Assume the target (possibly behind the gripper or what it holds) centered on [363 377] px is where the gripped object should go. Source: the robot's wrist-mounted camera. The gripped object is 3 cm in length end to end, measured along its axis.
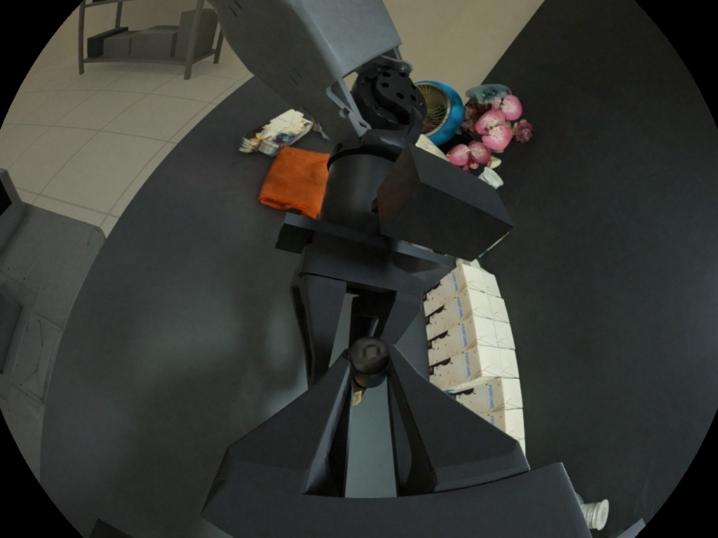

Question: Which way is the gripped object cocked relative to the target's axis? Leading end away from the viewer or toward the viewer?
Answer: away
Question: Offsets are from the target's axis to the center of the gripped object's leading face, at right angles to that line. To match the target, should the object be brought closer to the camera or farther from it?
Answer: Closer
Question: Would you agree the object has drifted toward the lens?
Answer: No
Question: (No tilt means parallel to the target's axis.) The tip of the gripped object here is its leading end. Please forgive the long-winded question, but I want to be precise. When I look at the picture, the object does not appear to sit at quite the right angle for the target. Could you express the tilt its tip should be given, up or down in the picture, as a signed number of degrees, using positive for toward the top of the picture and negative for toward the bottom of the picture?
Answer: +12°
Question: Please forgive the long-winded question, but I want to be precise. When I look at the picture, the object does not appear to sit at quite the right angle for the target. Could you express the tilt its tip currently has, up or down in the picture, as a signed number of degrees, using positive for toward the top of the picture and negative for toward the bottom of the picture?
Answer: -12°
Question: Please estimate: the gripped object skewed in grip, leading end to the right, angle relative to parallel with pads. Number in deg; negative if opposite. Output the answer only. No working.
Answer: 0
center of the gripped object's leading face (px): (370, 372)
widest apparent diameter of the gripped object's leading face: 33 px
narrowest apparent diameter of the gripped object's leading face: 31 px
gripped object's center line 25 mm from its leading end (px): (369, 357)
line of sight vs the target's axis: 27°
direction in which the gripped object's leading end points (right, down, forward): [0.05, 0.59, 0.81]
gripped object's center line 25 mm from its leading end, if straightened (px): (397, 360)
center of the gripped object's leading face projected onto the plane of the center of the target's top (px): (366, 374)
